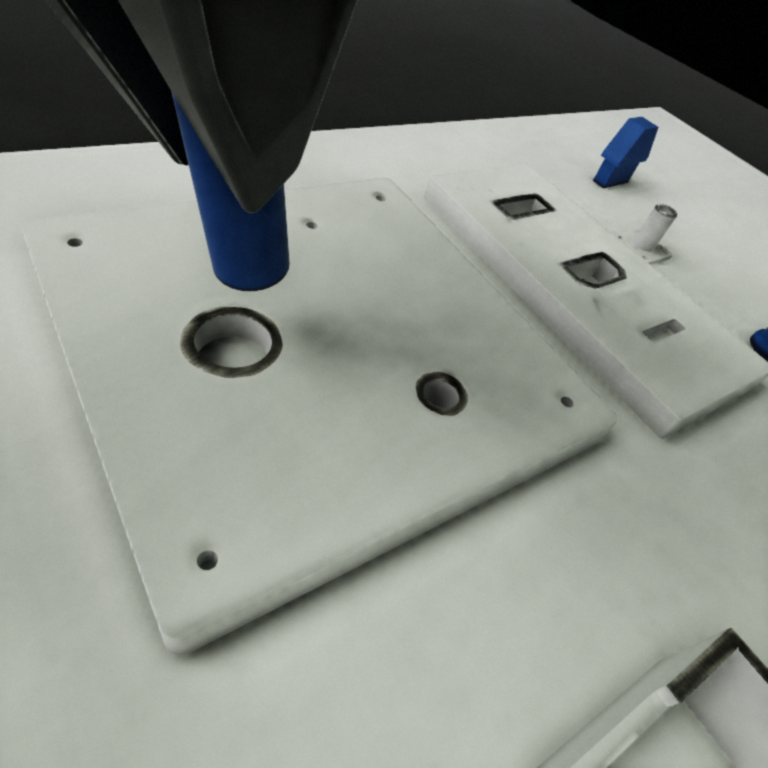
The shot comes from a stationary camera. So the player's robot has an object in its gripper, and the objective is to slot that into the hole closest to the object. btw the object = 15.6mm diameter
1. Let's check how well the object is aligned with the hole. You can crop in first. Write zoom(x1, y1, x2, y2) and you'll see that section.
zoom(150, 160, 400, 410)
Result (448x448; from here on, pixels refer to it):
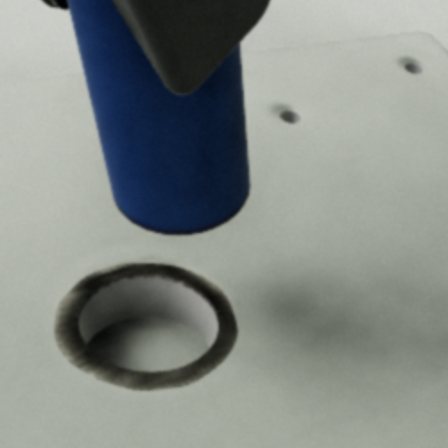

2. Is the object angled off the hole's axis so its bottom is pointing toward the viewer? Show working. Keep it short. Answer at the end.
If it were straight, the object would be seen about 52° from end-on
It's seen about 46° from end-on
Its rear end leans 52 - 46 = 6° toward the viewer, so its bottom points away from the viewer
Answer: No

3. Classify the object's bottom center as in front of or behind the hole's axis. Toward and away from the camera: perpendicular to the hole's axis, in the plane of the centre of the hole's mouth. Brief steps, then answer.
Bottom at x=182, y=188, hole at x=149, y=321
Gap along the axis ≈ 18.9 mm
Pushed straight in, it lands at x=177, y=303
Its miss has a component of 18.7 px away from the viewer
Scale that way ≈ 5.53 px/mm
Offset = 18.7 / 5.53 = 3.4 mm
Answer: Behind

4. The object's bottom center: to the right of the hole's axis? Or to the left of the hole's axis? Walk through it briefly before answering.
Bottom at x=182, y=188, hole at x=149, y=321
Gap along the axis ≈ 18.9 mm
Pushed straight in, it lands at x=177, y=303
Its miss has a component of 27.4 px to the right
Scale that way ≈ 8.02 px/mm
Offset = 27.4 / 8.02 = 3.4 mm
Answer: Right

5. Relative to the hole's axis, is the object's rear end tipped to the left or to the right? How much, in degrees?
Left, 8°

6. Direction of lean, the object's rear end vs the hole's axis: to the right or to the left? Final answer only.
Left
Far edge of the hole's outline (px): x=151, y=274
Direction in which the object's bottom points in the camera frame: [-0.09, 0.55, 0.83]
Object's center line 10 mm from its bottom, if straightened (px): x=185, y=114
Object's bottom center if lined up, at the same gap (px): x=151, y=204
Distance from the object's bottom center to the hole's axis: 4.8 mm
